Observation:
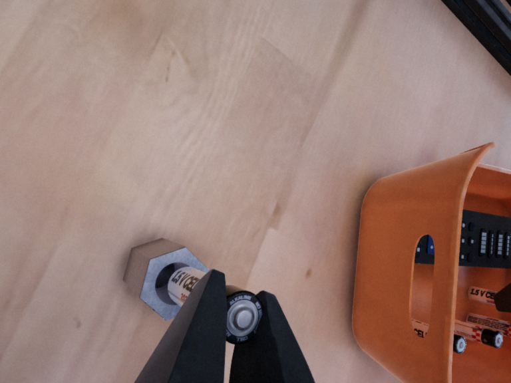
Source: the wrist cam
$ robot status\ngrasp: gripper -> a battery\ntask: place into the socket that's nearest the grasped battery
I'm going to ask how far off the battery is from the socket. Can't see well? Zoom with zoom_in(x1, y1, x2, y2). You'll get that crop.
zoom_in(110, 210, 240, 340)
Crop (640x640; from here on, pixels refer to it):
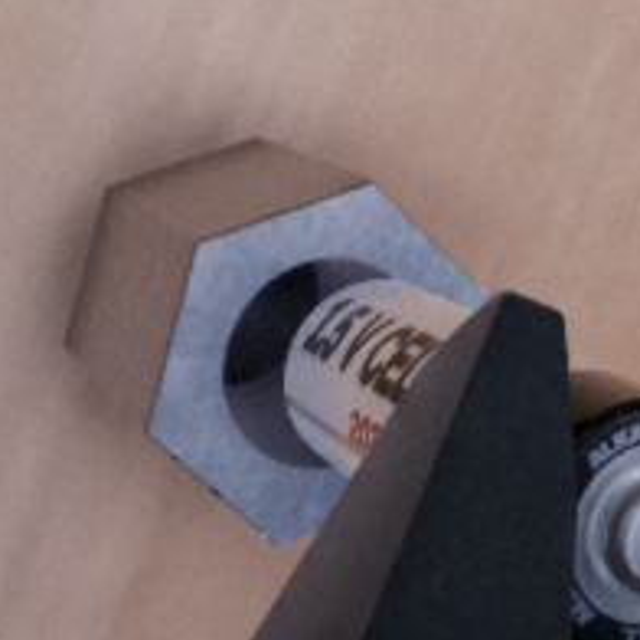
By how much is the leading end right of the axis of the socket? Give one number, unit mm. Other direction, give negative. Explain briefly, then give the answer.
Leading end at x=372, y=371, socket at x=327, y=362
Gap along the axis ≈ 8.6 mm
Pushed straight in, it lands at x=337, y=348
Its miss has a component of 10.5 px right
Scale that way ≈ 12.07 px/mm
Offset = 10.5 / 12.07 = 0.9 mm
=> 0.9
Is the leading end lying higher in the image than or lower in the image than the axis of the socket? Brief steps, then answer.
Leading end at x=372, y=371, socket at x=327, y=362
Gap along the axis ≈ 8.6 mm
Pushed straight in, it lands at x=337, y=348
Its miss has a component of 12.7 px up in the image
Scale that way ≈ 12.39 px/mm
Offset = 12.7 / 12.39 = 1.0 mm
=> higher
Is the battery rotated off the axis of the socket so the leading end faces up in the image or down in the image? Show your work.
Leading end at x=372, y=371
30 mm back along its center line: x=519, y=456
If it were straight, that would be at x=525, y=471
The difference has a component of 16.2 px up in the image
At about 15.9 px/mm, that's 16.2 / 15.9 = 1.0 mm
Its rear end leans asin(1.0 / 30) = 2° that way, so its leading end points down in the image
=> down
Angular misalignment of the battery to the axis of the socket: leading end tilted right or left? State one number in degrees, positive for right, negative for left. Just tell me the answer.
1
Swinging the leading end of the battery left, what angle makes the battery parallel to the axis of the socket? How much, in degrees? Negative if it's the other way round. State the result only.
1
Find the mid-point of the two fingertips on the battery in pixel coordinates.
x=618, y=410
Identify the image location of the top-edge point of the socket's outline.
x=327, y=257
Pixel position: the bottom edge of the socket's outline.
x=327, y=467
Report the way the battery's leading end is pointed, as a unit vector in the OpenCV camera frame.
[-0.47, 0.04, 0.88]
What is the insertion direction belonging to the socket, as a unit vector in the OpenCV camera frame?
[-0.48, 0.00, 0.88]
